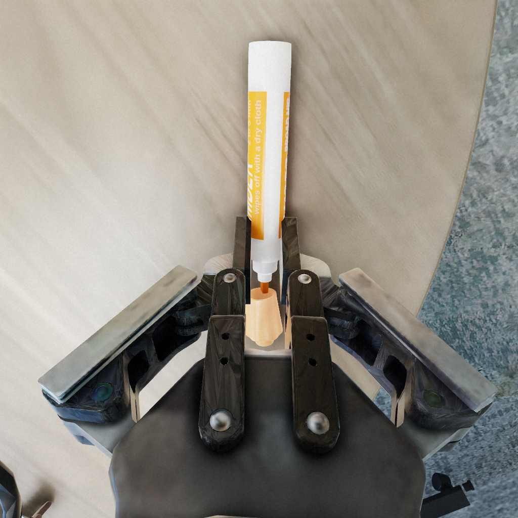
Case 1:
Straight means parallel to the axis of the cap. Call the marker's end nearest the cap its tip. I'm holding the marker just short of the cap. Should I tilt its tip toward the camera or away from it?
Toward the camera.
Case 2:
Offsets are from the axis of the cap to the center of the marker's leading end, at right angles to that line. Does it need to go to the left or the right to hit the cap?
left
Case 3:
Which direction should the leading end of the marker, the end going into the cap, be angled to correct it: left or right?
right
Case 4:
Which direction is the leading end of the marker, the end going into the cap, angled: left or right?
left
